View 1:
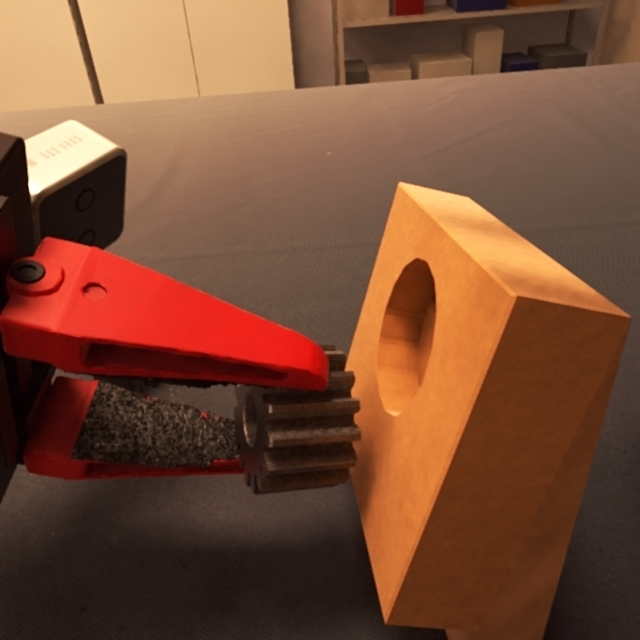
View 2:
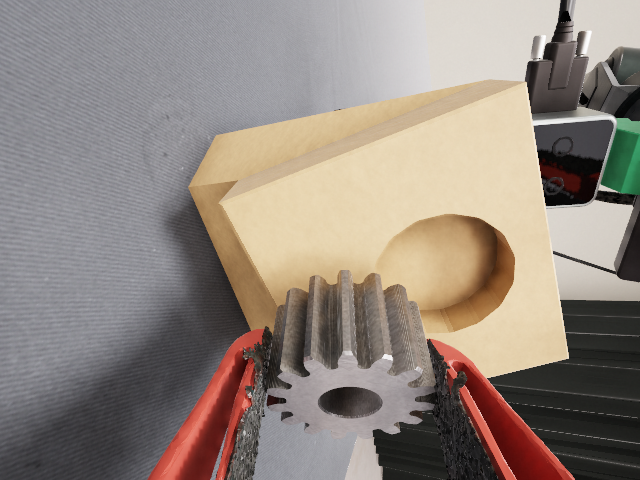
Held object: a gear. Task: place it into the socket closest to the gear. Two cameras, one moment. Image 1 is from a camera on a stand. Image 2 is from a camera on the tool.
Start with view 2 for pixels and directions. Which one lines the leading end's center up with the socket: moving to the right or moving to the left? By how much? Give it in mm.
31 mm right

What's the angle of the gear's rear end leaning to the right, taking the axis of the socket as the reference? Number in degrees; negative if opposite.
-3.2

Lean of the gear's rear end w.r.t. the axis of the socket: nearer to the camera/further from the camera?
Further

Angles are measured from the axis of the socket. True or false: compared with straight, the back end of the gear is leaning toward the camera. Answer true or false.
false
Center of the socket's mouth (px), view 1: (403, 336)
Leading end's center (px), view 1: (332, 413)
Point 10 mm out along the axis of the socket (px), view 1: (368, 330)
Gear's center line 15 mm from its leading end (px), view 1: (285, 416)
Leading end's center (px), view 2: (347, 319)
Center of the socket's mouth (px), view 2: (442, 278)
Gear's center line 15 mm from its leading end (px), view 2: (348, 364)
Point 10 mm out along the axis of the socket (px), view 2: (451, 296)
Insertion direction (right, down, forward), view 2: [0.04, -0.43, 0.90]
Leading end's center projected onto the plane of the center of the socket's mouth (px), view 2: (346, 296)
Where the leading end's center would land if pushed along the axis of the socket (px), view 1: (370, 419)
